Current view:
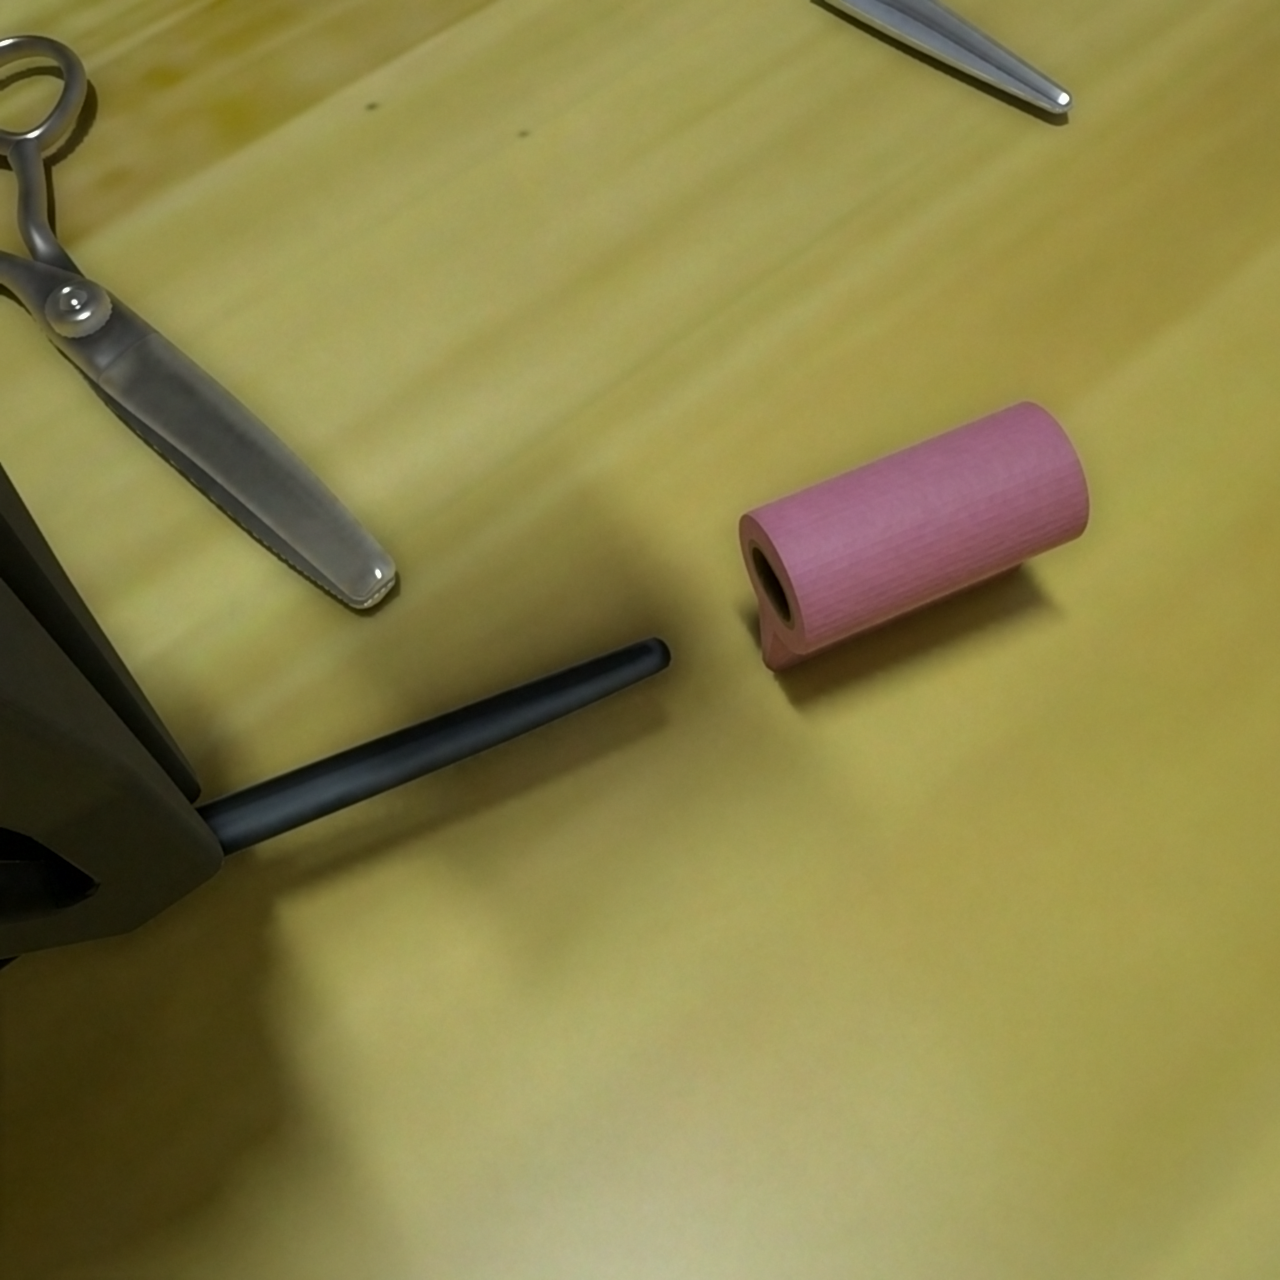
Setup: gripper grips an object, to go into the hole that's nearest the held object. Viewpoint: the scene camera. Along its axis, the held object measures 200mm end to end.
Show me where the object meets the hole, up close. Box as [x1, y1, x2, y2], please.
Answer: [350, 340, 870, 860]
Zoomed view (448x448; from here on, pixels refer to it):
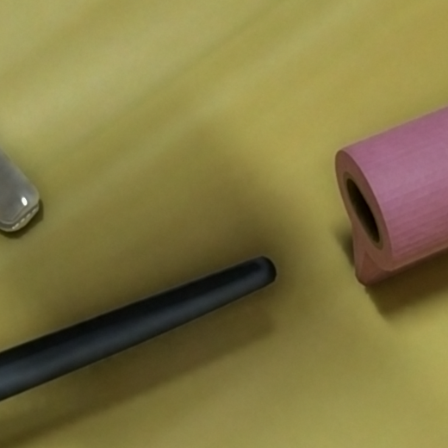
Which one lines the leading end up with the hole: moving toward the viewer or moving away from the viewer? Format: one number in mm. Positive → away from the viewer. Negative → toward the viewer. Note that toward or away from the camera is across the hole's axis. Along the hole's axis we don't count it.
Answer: 0.1
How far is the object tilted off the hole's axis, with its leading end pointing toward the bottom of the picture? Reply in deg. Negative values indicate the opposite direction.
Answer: 1
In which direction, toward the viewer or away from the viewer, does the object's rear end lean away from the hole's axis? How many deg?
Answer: 0 degrees
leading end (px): (274, 266)
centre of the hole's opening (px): (362, 210)
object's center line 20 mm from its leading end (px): (135, 320)
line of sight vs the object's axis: 80 degrees
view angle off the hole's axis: 76 degrees
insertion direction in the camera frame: [0.91, -0.38, 0.15]
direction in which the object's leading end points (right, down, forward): [0.92, -0.36, 0.16]
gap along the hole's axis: 14.2 mm
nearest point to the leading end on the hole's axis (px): (267, 249)
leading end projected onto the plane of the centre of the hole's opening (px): (369, 226)
